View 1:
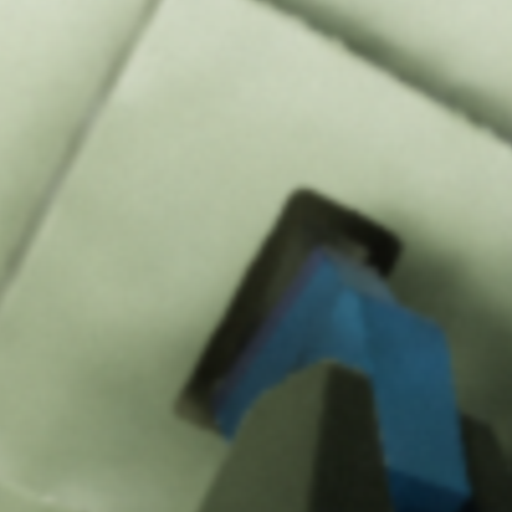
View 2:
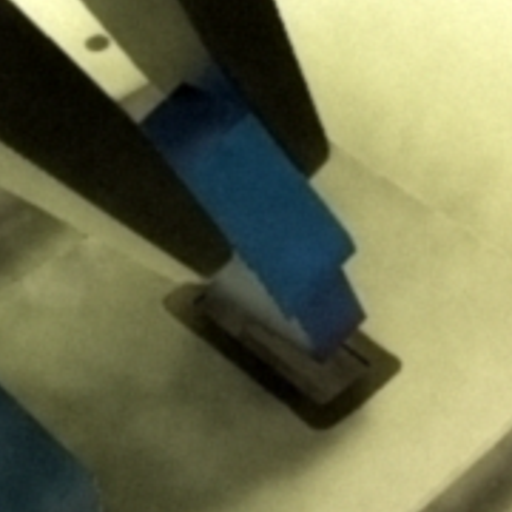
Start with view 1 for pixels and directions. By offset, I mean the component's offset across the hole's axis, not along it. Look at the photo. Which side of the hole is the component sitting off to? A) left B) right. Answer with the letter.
A
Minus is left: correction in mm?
0.6 mm
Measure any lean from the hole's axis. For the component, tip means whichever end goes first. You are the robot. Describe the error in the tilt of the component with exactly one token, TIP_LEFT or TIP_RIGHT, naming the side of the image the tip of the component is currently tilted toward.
TIP_LEFT
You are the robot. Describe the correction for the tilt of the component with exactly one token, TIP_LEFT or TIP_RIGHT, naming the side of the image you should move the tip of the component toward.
TIP_RIGHT
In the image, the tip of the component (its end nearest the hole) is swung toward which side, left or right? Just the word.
left
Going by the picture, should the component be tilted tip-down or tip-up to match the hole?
tip-down
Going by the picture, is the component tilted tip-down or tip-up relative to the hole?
tip-up
